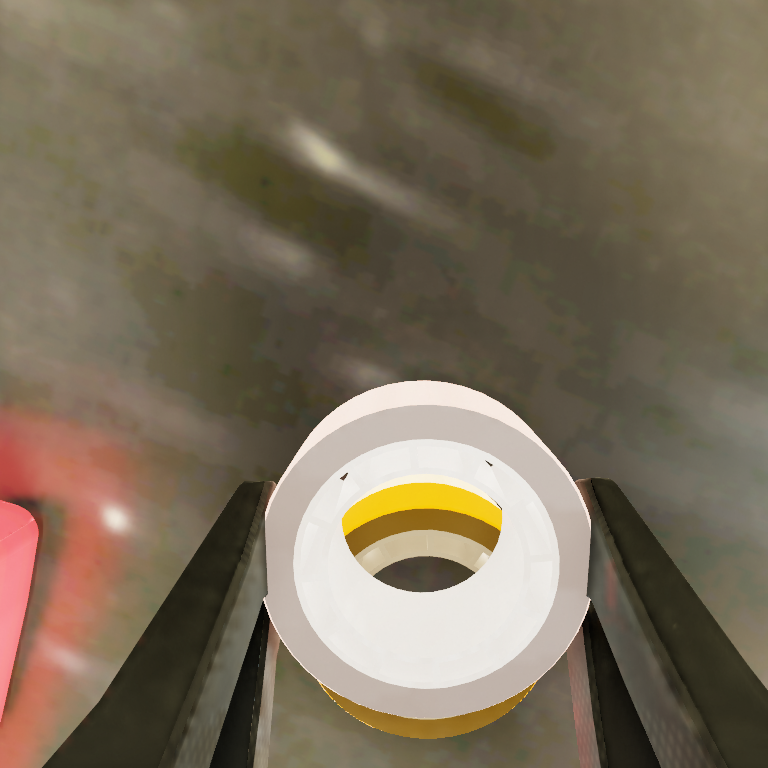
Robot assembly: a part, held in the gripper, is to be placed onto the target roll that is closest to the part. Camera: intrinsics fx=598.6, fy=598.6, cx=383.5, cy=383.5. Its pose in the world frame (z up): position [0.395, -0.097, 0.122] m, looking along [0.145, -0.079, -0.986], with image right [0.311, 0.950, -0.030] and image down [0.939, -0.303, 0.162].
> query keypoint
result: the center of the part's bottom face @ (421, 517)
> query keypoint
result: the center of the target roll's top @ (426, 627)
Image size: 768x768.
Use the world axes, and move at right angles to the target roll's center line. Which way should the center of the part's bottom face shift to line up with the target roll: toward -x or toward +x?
+x

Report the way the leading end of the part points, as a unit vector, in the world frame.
[0.00, 0.00, -1.00]

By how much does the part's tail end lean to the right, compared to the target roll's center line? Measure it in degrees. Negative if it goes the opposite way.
-0.1

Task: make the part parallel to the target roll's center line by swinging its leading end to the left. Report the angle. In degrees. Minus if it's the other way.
0.1

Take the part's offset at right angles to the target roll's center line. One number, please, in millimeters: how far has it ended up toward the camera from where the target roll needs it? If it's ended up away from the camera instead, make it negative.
+20.2 mm

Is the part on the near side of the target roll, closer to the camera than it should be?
Yes

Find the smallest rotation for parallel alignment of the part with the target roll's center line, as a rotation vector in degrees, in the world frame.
[0, 0, 0]
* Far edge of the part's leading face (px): (431, 645)
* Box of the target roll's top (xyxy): [299, 506, 554, 740]
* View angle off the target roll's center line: 31.5 deg
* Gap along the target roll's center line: 2.3 mm
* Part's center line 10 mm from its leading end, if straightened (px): (423, 544)
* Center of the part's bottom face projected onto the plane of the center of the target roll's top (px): (421, 512)
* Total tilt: 0.2 deg
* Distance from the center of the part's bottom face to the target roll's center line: 20.2 mm
